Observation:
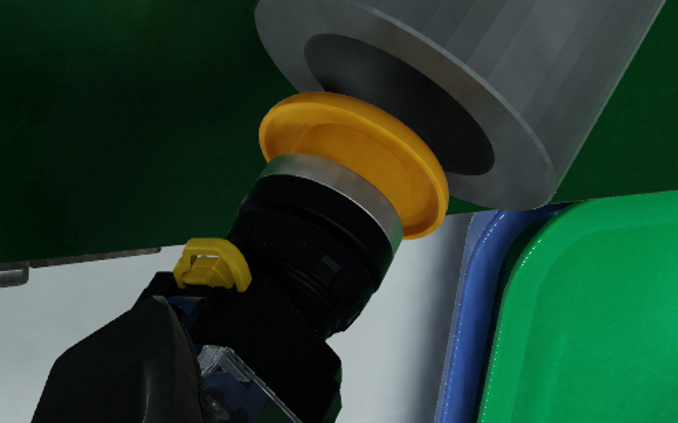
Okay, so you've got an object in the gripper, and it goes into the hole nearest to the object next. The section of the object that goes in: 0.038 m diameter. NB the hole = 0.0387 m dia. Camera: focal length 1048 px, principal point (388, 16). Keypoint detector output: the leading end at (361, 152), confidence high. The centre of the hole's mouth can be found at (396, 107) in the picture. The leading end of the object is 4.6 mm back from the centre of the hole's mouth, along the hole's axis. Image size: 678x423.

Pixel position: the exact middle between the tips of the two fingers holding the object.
(211, 407)
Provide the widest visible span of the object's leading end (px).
187
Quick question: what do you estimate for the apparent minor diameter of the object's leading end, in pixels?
101
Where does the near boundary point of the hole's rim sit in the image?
(420, 72)
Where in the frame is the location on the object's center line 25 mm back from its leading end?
(302, 260)
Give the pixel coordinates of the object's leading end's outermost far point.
(336, 192)
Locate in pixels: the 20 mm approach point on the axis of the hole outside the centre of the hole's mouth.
(332, 201)
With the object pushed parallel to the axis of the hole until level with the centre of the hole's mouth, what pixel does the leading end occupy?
(374, 132)
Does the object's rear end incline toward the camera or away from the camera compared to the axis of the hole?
toward
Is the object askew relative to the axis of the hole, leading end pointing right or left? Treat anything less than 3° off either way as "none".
left
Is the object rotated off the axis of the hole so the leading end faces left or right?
left
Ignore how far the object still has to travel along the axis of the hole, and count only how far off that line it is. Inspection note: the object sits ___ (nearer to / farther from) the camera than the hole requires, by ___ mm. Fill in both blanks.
Farther from, 18.5 mm
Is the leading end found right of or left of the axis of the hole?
left
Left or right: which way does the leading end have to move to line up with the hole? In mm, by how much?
0.7 mm right
